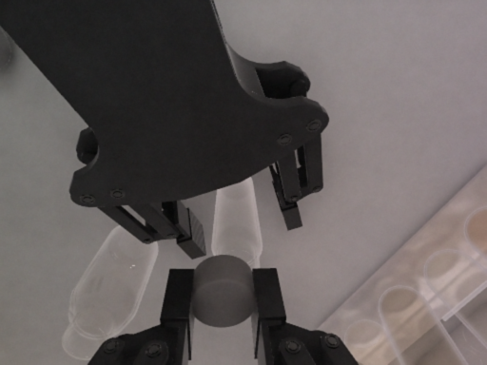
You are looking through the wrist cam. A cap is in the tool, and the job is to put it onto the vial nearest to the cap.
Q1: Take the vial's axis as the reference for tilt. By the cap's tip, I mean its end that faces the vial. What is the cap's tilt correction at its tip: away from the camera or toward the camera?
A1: The tip needs 4° away from the camera.
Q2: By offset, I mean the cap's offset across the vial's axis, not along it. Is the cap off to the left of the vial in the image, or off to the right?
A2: It's off to the left.
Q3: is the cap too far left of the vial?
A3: yes
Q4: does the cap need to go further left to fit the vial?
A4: no
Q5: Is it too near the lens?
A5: Yes
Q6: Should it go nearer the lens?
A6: No
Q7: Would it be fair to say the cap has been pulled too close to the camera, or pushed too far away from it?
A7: pulled
